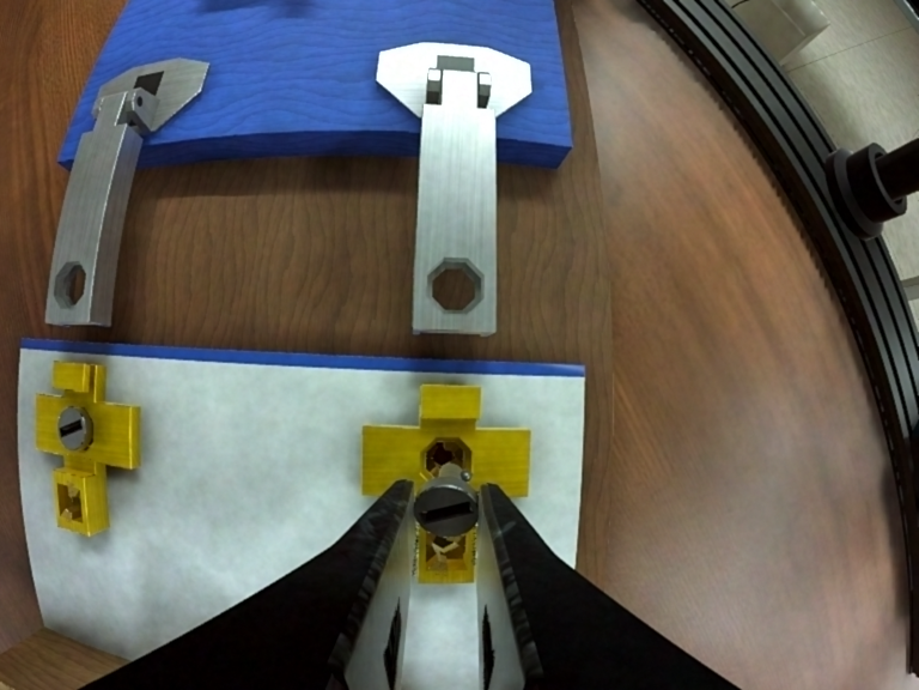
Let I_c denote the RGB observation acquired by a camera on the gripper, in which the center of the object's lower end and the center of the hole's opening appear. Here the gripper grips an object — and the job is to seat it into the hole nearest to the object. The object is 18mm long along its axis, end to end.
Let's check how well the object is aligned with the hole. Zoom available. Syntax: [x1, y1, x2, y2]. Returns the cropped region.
[400, 410, 520, 530]
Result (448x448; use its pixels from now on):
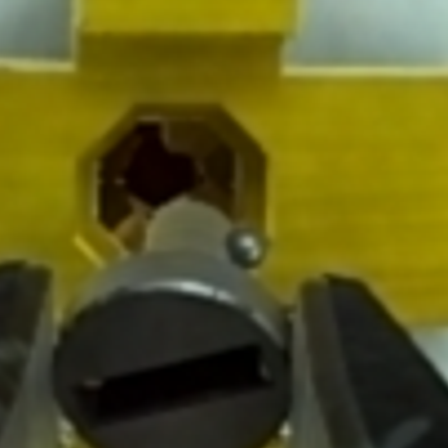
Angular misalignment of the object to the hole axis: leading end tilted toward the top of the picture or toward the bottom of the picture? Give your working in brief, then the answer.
Leading end at (193, 229)
10 mm back along its center line: (182, 309)
If it were straight, that would be at (209, 256)
The difference has a component of 54.6 px toward the bottom of the picture
At about 15.52 px/mm, that's 54.6 / 15.52 = 3.5 mm
Its tail end leans asin(3.5 / 10) = 20° that way, so its leading end points toward the top of the picture
Answer: Up
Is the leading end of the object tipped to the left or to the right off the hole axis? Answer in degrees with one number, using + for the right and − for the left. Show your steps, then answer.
Leading end at (193, 229)
10 mm back along its center line: (182, 309)
If it were straight, that would be at (209, 256)
The difference has a component of 25.8 px to the left
At about 15.89 px/mm, that's 25.8 / 15.89 = 1.6 mm
Its tail end leans asin(1.6 / 10) = 9° that way, so its leading end points to the right
Answer: 9
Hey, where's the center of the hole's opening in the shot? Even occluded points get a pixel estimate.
(175, 202)
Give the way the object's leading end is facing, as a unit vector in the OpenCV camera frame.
[0.05, -0.25, 0.97]
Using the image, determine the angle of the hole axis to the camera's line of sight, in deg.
11
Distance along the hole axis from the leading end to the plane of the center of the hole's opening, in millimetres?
Hard to tell when looking along the axis: about 6 to 19 mm. A look from the side would settle it.
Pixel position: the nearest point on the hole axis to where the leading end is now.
(192, 230)
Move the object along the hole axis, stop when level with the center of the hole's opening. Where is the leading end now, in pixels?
(176, 200)
